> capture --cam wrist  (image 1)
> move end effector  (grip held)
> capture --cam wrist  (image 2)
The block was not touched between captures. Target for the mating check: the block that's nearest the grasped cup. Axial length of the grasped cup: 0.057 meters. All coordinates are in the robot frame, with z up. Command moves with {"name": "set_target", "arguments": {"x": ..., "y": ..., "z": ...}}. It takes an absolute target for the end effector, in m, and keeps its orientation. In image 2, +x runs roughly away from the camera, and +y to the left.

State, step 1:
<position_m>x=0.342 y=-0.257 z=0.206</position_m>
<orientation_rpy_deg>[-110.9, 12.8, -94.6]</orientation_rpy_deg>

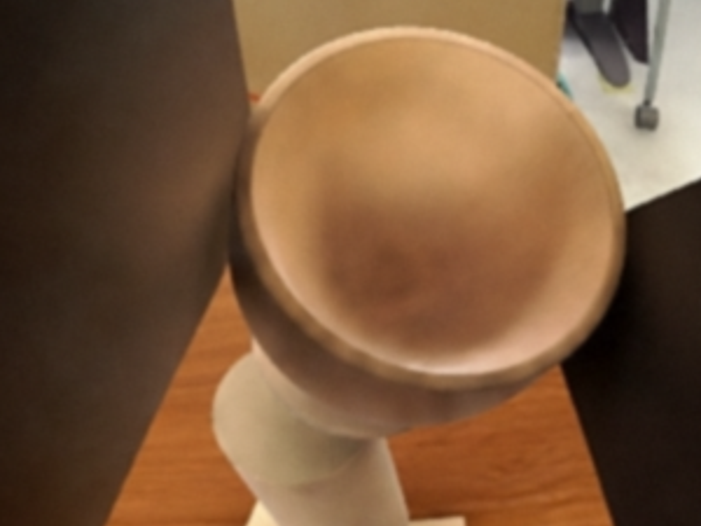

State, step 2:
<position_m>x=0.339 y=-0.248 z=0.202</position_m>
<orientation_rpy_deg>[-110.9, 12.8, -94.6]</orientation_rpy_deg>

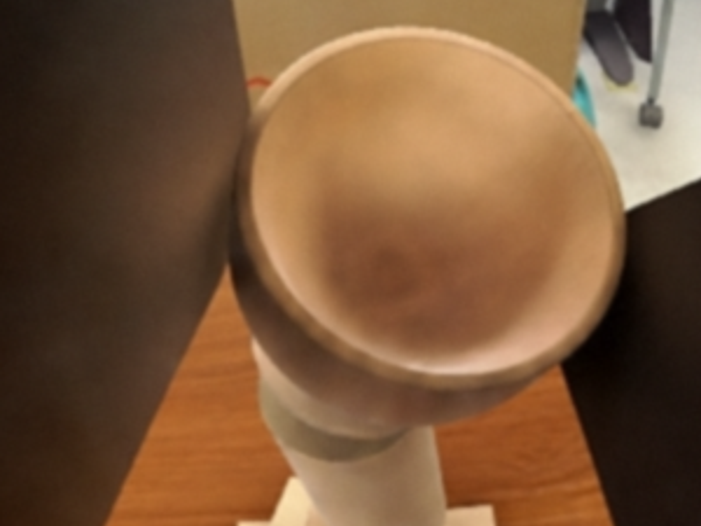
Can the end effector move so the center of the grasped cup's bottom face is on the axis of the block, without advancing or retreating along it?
{"name": "set_target", "arguments": {"x": 0.331, "y": -0.244, "z": 0.202}}
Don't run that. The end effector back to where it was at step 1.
{"name": "set_target", "arguments": {"x": 0.342, "y": -0.257, "z": 0.206}}
